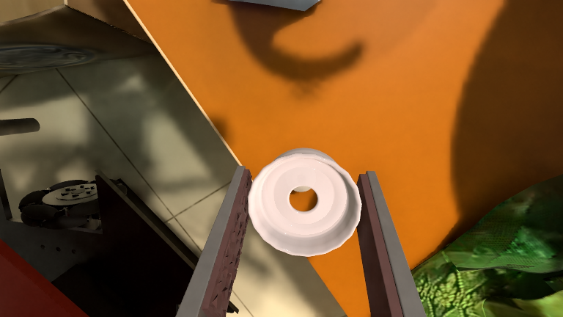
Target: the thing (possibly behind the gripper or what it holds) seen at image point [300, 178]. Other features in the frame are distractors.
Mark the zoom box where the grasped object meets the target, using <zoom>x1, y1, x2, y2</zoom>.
<zoom>260, 140, 380, 260</zoom>
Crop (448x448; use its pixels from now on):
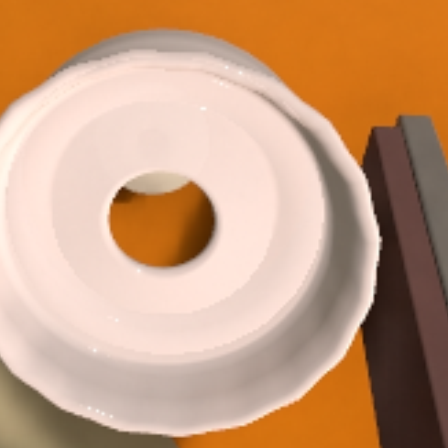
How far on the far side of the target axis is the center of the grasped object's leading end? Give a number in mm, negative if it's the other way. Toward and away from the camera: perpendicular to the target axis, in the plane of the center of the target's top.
1.9
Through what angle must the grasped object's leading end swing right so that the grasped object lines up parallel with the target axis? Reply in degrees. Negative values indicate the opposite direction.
-0.9
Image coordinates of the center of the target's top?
(151, 143)
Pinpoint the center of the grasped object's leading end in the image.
(162, 176)
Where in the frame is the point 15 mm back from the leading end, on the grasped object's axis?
(160, 225)
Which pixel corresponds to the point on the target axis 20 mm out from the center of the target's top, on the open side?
(149, 199)
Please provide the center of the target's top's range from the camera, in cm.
12.2 cm
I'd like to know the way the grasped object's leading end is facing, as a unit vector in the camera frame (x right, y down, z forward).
[0.11, -0.27, 0.96]
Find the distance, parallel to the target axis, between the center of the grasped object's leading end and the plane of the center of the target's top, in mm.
7.8 mm
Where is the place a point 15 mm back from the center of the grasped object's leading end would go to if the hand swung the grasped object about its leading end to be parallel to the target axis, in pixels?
(162, 223)
